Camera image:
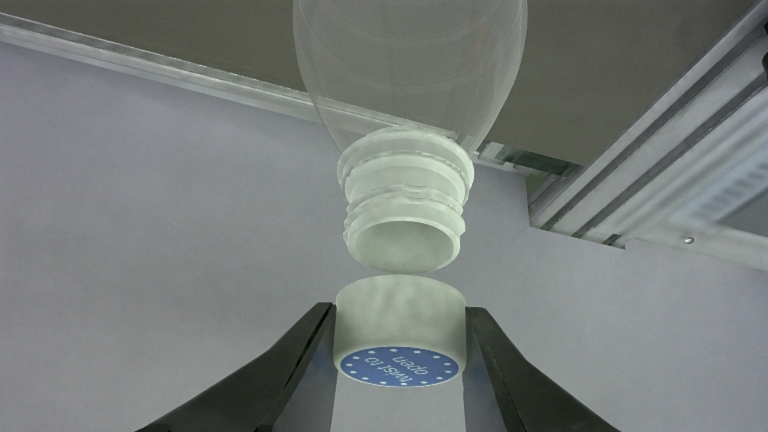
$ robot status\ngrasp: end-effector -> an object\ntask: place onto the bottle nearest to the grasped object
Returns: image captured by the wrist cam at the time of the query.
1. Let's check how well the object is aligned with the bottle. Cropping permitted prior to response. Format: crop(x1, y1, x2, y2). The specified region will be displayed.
crop(270, 170, 530, 430)
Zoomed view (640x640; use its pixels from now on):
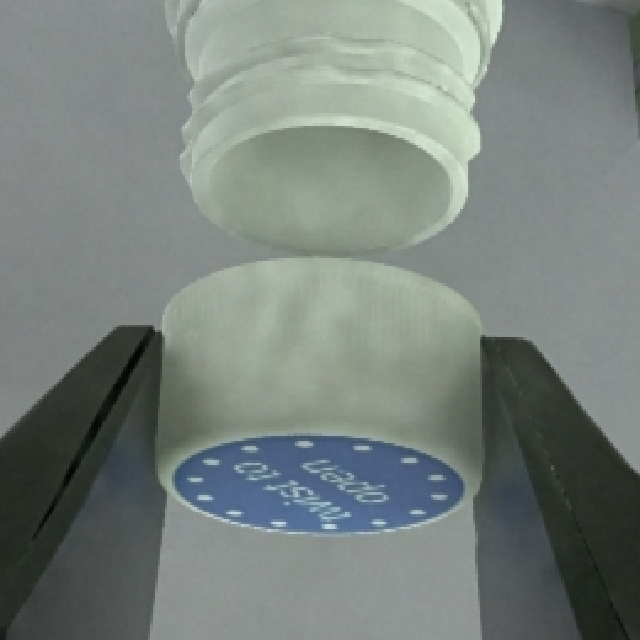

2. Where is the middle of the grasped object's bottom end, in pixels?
(322, 330)

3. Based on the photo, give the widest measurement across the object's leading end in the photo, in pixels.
320 px

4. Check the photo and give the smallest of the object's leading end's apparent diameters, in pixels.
135 px

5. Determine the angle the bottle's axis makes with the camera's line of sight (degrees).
60 degrees

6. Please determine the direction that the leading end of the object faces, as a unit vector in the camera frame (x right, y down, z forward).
[0.04, -0.84, 0.54]

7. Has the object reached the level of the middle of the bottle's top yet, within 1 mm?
No

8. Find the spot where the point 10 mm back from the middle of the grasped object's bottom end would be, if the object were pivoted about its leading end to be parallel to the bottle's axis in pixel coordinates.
(318, 429)

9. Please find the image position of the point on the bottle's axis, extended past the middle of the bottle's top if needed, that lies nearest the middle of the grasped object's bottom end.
(326, 256)

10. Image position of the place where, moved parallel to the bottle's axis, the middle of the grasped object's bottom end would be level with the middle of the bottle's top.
(323, 271)

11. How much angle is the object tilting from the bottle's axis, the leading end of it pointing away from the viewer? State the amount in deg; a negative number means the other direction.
-1

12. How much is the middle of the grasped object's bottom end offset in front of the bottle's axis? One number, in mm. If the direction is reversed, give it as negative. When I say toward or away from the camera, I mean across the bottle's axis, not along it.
-15.0

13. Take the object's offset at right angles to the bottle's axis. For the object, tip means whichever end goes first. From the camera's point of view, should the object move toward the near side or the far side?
Toward the near side.
